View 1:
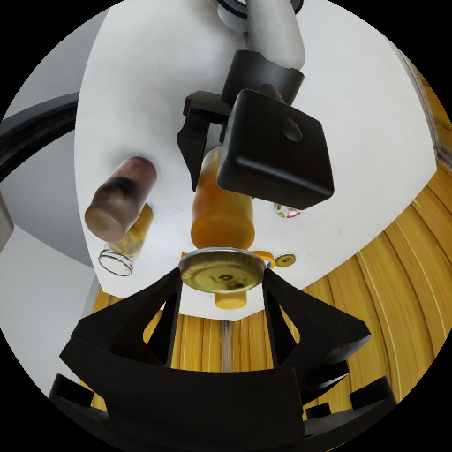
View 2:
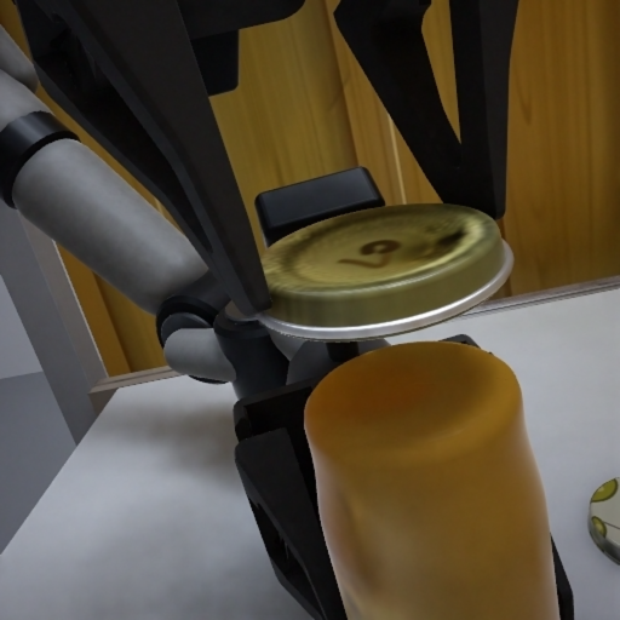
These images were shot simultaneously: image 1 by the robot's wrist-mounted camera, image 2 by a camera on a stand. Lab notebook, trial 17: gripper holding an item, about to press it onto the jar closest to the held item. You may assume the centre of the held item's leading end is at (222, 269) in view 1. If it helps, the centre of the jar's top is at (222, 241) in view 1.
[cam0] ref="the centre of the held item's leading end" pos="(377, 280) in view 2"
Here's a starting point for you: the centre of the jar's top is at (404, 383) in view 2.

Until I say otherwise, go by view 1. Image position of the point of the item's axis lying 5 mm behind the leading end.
(222, 275)

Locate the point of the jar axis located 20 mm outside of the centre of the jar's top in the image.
(222, 263)

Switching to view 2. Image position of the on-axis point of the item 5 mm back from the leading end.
(373, 259)

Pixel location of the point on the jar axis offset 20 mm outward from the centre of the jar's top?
(389, 307)

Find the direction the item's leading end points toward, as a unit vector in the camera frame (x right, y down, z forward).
[0.21, 0.89, 0.41]

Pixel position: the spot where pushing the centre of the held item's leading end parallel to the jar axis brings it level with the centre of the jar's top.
(398, 381)

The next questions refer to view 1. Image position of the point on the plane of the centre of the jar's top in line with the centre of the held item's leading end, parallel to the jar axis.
(222, 239)

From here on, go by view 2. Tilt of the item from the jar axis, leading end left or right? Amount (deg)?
Left, 1°

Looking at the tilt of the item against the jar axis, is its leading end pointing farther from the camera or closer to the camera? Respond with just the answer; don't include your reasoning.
Farther

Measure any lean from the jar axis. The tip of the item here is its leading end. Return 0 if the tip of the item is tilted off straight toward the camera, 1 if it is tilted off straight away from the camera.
1

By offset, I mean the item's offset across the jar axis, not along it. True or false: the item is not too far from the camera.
False

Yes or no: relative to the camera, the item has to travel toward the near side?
Yes
